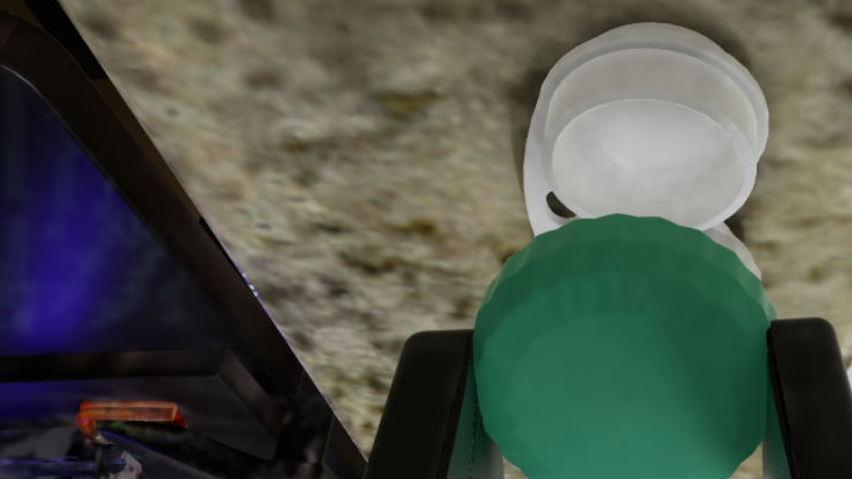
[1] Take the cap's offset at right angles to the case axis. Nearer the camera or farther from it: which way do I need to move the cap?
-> Farther from it.
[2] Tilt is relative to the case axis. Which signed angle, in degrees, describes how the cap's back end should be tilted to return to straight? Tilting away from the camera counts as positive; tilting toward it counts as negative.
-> +22°
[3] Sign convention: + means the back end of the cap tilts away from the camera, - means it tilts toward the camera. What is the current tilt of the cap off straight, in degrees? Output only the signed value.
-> -22
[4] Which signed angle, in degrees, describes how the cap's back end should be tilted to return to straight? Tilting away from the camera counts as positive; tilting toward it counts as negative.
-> +22°
